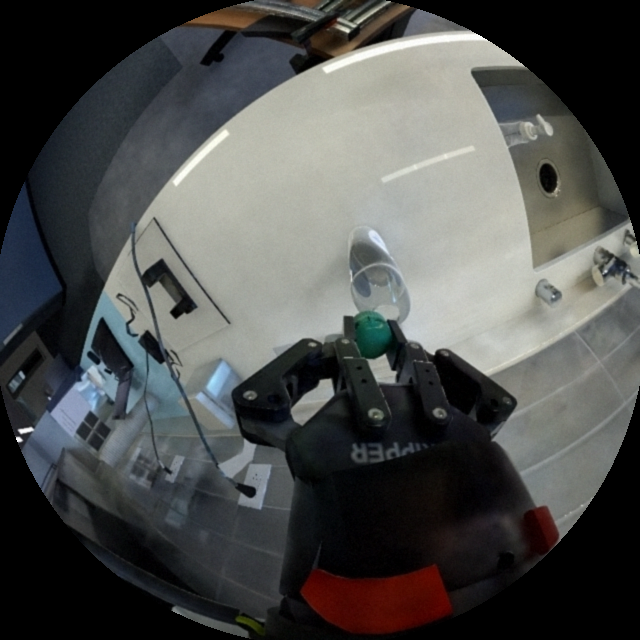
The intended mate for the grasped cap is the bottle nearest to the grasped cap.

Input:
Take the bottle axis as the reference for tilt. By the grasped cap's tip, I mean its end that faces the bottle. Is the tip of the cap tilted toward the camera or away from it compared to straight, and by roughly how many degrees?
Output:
Away from the camera, 11°
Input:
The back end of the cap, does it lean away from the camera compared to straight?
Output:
No
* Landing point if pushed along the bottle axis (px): (366, 314)
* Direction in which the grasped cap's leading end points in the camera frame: [0.06, -0.37, 0.93]
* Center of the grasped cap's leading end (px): (367, 328)
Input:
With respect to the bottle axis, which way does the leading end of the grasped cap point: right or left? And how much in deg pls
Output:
7 degrees left
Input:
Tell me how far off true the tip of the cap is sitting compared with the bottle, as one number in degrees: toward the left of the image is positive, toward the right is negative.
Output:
7°
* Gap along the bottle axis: 20.2 mm
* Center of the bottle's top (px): (385, 314)
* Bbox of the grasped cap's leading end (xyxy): [348, 310, 387, 346]
